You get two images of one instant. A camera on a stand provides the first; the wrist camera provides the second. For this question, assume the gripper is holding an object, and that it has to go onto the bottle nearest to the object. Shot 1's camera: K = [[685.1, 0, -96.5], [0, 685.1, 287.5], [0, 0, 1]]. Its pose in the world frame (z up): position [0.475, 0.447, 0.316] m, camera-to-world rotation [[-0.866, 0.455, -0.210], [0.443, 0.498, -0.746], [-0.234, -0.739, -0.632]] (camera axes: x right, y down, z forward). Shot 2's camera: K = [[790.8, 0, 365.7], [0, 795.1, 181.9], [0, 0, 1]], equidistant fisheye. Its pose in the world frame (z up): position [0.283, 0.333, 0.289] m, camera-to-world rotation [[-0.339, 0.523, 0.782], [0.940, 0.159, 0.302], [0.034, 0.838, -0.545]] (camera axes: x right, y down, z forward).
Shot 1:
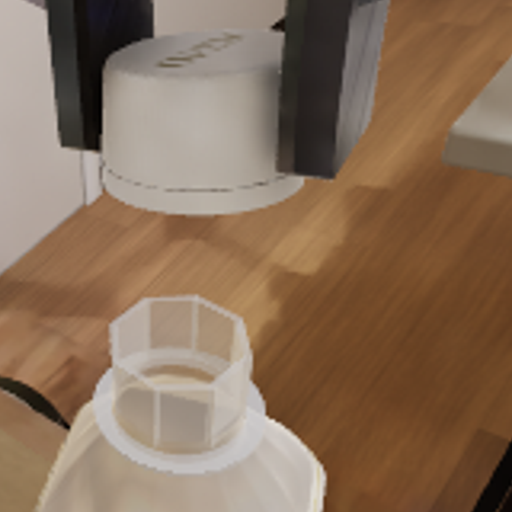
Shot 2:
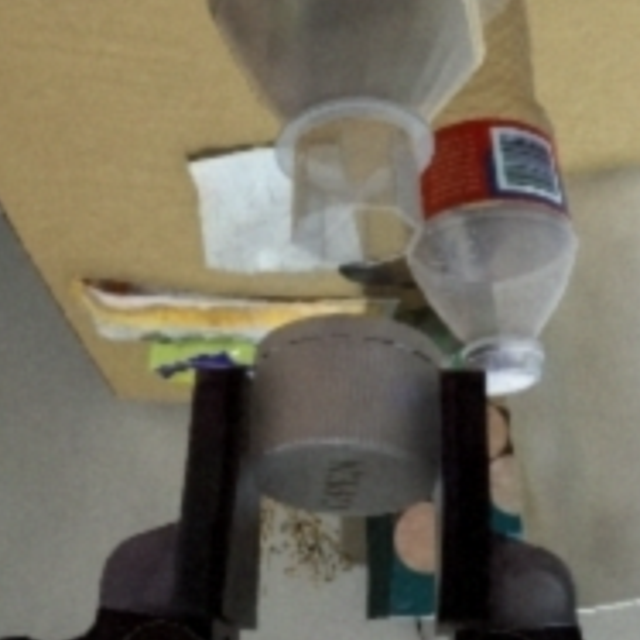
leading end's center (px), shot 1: (198, 176)
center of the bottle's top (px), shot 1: (177, 340)
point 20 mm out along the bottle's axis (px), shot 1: (180, 258)
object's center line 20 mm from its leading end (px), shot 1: (204, 56)
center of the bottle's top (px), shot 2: (357, 237)
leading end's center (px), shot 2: (348, 365)
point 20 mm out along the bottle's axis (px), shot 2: (360, 334)
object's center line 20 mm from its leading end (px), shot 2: (342, 479)
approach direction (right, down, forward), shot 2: [-0.03, -0.84, 0.55]
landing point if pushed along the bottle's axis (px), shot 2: (345, 209)
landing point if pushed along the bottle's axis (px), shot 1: (192, 303)
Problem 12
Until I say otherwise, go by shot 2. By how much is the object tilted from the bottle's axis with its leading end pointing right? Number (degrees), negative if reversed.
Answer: 4
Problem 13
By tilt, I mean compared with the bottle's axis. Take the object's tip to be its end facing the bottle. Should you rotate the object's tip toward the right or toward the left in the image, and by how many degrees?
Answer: Toward the left, 4°
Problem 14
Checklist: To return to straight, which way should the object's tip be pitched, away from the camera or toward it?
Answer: The tip should be pitched 10° toward the camera.
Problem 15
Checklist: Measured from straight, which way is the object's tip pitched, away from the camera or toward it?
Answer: The tip is pitched 10° away from the camera.
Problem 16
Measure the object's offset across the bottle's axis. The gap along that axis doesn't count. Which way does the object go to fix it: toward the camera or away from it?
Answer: Away from the camera, 10.3 mm.
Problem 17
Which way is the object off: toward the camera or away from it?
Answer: Toward the camera, 10.3 mm.
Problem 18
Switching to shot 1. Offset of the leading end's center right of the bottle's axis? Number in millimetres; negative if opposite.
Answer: 2.4
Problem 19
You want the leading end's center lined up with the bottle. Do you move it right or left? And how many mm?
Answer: left, 2.4 mm
